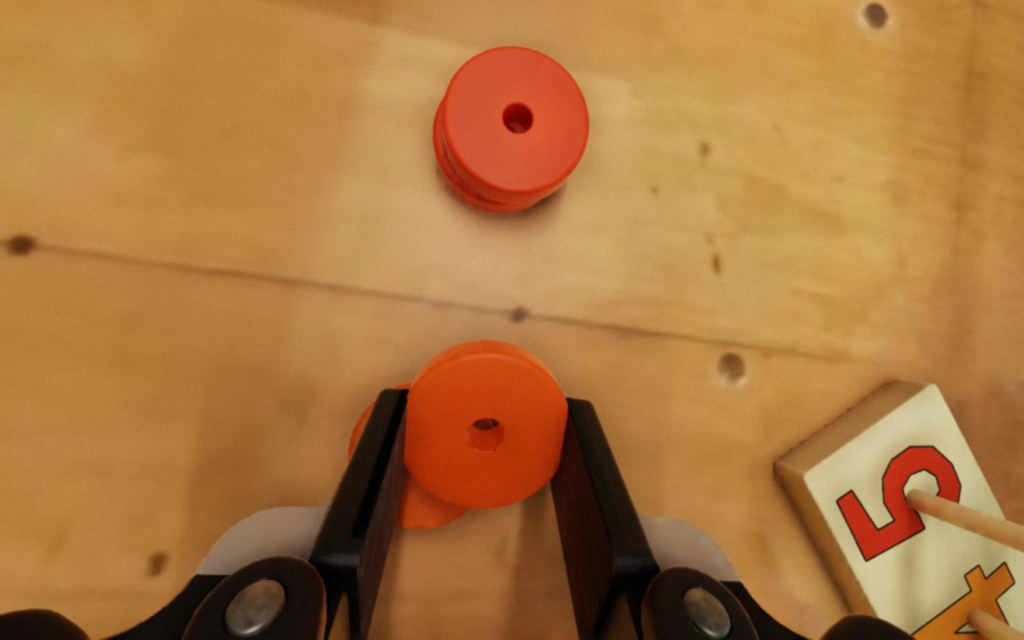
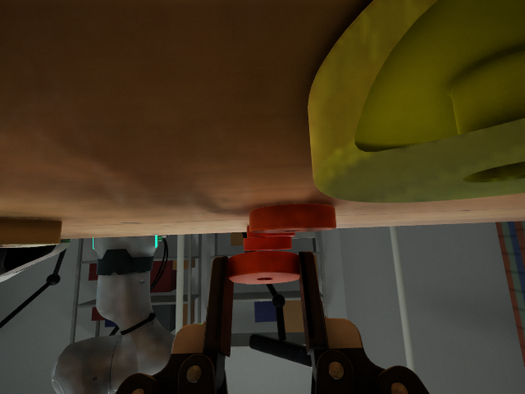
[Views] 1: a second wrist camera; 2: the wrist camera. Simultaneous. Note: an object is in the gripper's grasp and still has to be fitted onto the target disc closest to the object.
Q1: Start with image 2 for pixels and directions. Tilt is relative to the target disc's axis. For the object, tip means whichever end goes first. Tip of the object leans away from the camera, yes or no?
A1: Yes

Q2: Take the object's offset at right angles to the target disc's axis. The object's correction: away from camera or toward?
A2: Toward the camera.

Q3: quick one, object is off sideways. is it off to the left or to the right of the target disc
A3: to the left

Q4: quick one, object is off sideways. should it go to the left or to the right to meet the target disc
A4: to the right

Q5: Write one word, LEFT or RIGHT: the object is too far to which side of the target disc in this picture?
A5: LEFT
